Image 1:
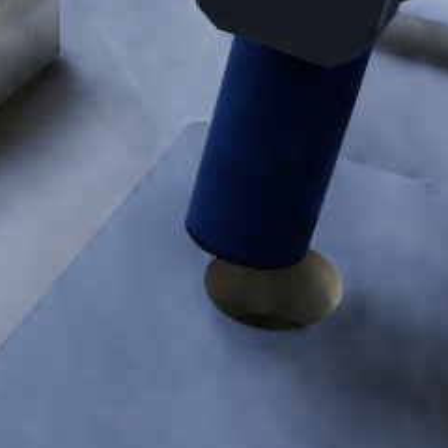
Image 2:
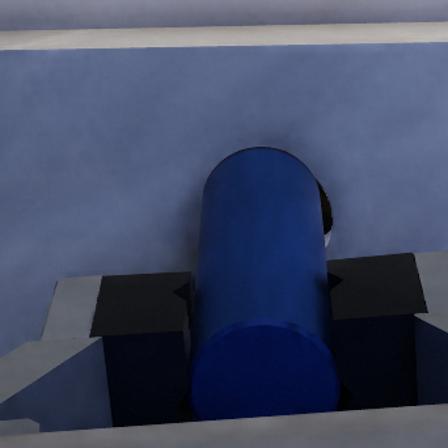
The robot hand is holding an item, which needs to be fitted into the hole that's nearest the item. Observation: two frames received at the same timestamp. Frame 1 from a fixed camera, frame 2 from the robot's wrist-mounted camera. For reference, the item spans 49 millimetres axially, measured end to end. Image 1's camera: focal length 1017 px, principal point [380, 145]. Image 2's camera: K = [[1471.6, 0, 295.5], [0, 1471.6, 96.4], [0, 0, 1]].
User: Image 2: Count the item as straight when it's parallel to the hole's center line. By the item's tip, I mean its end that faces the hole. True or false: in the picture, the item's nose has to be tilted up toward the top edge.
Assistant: False

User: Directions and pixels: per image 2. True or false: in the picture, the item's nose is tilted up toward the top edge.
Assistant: True

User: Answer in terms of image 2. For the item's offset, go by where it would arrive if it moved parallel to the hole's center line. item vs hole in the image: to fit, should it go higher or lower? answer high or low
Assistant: low

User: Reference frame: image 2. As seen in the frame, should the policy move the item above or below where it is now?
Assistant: Below

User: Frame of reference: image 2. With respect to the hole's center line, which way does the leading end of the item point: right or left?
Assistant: left

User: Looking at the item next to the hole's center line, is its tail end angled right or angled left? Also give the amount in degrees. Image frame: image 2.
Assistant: right, 12°
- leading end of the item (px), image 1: [246, 237]
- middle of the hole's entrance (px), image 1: [274, 281]
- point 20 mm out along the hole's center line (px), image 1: [290, 151]
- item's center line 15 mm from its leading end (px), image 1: [277, 130]
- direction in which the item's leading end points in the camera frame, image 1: [-0.30, 0.88, 0.37]
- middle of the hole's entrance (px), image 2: [270, 218]
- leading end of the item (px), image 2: [261, 200]
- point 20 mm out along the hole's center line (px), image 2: [237, 268]
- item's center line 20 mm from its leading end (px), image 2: [262, 265]
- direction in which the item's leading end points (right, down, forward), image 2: [-0.03, -0.32, 0.95]
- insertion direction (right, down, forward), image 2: [0.18, -0.23, 0.95]
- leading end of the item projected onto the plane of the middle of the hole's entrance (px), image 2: [269, 188]
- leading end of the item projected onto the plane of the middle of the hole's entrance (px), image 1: [242, 271]

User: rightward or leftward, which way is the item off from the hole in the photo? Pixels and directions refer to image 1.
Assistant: leftward

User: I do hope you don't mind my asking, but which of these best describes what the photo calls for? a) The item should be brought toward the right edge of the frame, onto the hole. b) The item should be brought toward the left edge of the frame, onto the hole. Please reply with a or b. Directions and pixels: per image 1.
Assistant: a
